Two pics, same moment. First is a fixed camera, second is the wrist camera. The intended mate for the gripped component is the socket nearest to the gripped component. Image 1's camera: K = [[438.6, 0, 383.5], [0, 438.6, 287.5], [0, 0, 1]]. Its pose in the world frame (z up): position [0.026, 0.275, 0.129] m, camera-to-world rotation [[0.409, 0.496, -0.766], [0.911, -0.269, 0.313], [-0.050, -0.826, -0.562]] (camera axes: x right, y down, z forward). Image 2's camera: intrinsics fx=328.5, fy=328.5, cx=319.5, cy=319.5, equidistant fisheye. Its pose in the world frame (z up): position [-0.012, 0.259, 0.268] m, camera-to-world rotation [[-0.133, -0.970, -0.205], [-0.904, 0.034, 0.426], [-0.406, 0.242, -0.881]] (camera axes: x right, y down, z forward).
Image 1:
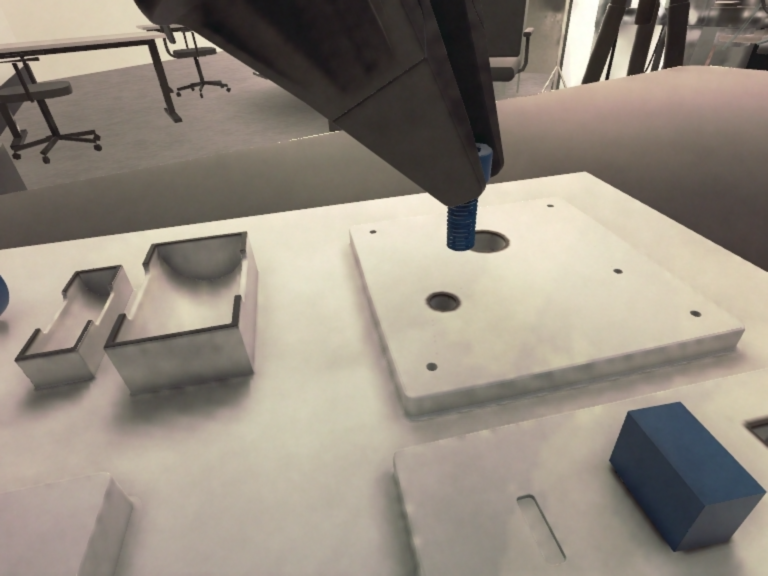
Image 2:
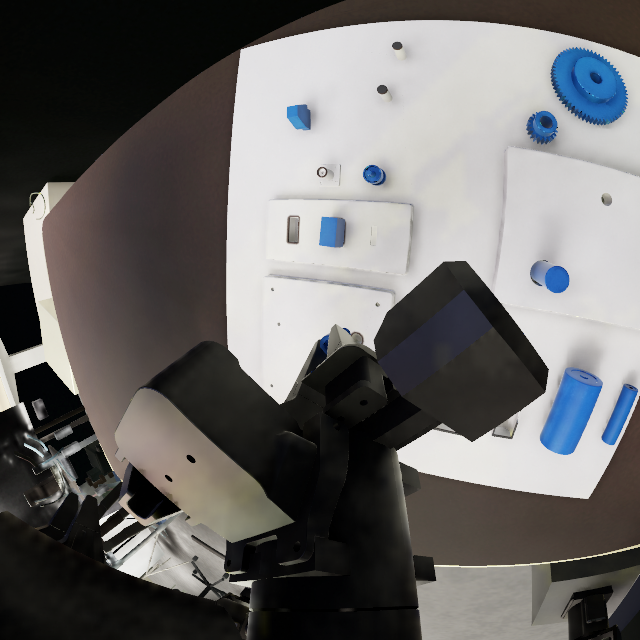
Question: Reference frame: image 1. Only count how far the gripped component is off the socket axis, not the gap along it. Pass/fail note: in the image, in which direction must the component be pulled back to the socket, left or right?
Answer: Left
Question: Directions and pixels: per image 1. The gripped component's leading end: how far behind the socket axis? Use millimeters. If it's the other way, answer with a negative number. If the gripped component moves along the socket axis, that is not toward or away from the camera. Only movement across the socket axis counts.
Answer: -13
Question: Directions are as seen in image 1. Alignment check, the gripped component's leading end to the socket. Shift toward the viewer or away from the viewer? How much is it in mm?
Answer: Away, 13 mm
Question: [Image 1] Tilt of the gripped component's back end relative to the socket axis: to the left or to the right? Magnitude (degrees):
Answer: Right, 1°
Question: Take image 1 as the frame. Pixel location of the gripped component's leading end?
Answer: (460, 245)
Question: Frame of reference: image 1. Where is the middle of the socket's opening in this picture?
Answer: (443, 301)
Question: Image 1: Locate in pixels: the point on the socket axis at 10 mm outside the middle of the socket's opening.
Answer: (443, 278)
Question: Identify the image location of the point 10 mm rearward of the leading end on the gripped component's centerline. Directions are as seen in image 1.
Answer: (462, 214)
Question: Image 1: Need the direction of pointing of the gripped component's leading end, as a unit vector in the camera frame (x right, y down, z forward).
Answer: [0.04, 0.82, 0.58]
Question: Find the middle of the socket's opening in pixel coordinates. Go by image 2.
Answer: (356, 339)
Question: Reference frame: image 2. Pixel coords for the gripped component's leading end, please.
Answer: (345, 333)
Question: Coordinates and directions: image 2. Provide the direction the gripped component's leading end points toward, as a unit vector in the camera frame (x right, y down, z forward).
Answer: [0.42, -0.22, 0.88]
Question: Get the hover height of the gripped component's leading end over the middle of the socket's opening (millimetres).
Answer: 30 mm
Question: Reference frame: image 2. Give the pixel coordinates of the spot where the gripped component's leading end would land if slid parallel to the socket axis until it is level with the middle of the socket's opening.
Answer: (358, 322)
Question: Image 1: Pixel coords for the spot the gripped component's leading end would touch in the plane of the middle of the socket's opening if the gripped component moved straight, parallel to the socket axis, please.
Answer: (456, 325)
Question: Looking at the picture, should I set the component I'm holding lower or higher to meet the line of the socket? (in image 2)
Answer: lower
